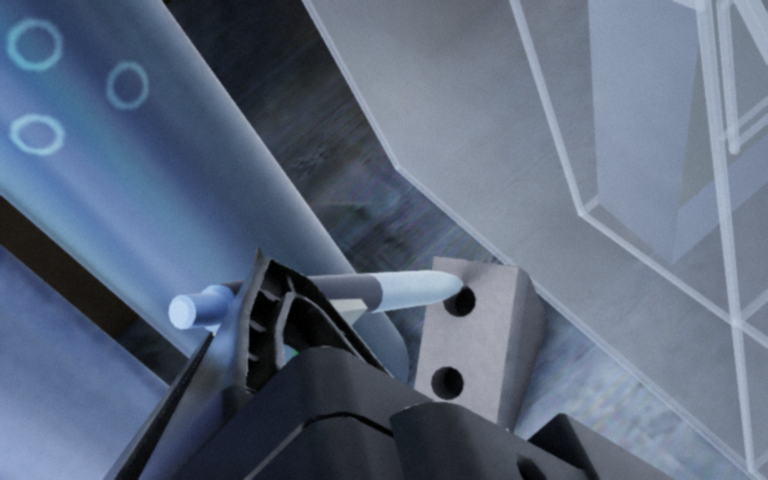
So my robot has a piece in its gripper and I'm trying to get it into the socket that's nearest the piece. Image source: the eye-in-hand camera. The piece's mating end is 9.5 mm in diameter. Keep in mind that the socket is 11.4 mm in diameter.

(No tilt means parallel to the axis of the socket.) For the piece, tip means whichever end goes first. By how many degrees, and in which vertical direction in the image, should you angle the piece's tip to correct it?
6° down
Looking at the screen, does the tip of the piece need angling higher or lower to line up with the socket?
Lower
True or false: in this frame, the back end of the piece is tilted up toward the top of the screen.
False
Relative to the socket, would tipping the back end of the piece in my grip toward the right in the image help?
Yes
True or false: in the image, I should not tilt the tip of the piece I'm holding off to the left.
False
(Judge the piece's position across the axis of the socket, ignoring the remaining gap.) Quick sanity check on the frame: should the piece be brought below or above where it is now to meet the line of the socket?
Below
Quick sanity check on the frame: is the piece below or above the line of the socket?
Above
